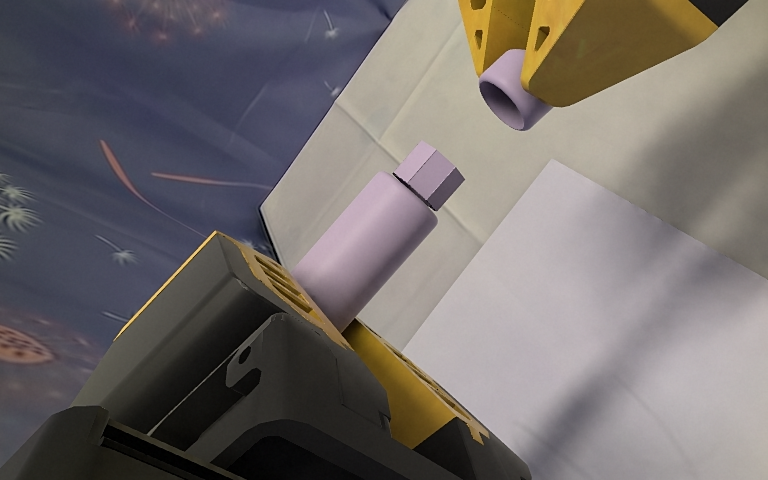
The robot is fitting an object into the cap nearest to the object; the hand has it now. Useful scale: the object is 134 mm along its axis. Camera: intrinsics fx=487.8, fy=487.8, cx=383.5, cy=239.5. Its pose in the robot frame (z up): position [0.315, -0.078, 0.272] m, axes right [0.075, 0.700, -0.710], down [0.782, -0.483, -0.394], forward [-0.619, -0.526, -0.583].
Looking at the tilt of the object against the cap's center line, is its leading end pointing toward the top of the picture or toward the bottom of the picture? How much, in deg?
Up, 6°

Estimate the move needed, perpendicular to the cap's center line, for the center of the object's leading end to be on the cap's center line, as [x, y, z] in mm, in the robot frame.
[-7.9, -6.4, -6.8]

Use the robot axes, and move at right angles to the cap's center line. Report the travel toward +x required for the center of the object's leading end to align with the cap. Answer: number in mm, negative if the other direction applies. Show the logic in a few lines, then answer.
Move toward the bottom of the picture ≈ 0.0 mm, along [0.60, 0.10, -0.79]
Move further from the camera ≈ 12.2 mm, along [-0.65, -0.52, -0.56]
x: 0.0 × 0.6 + 12.2 × -0.65 = -7.9 mm
Final answer: -7.9

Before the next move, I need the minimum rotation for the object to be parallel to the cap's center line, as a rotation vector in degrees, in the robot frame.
[-5, -3, -2]

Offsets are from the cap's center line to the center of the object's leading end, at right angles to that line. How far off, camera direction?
12.2 mm too close to the camera.

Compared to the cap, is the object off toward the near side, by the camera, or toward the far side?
Toward the near side, 12.2 mm.

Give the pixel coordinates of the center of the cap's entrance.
(501,105)

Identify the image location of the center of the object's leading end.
(441,160)

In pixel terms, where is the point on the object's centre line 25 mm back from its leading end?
(380,229)

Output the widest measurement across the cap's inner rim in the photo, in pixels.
62 px

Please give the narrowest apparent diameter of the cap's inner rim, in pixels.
22 px

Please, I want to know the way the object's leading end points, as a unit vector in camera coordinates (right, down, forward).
[0.66, -0.75, -0.04]

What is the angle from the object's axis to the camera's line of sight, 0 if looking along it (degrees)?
81°

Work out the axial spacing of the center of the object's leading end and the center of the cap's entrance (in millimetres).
26.2 mm

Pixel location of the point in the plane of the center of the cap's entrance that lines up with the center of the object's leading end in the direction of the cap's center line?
(513,94)

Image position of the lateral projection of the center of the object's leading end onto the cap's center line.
(436,166)

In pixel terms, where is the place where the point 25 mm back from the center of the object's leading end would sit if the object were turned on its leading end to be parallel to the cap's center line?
(374,223)

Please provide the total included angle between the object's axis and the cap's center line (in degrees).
6°
